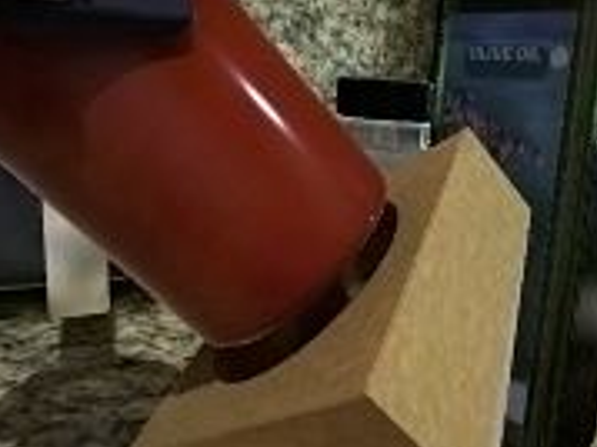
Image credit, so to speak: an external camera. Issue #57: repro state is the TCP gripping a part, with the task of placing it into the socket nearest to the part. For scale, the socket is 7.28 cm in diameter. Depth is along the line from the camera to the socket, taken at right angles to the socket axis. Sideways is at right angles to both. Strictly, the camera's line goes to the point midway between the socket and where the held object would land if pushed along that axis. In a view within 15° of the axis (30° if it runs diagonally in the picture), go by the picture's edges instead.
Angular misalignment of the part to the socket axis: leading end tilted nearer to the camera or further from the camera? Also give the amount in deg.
1 degree further

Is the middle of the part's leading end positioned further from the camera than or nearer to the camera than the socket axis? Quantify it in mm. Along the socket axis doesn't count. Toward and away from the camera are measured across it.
Unclear from this view: somewhere between 10.0 mm nearer and 4.0 mm further. I'd look again from closer, or from another side.
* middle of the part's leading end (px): [301, 258]
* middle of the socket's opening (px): [304, 283]
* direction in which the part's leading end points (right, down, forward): [0.61, 0.71, 0.34]
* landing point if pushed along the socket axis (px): [313, 271]
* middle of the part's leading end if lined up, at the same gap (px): [291, 270]
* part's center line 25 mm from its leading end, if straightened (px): [244, 199]
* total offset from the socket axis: 4.8 mm
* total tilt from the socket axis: 1 degree
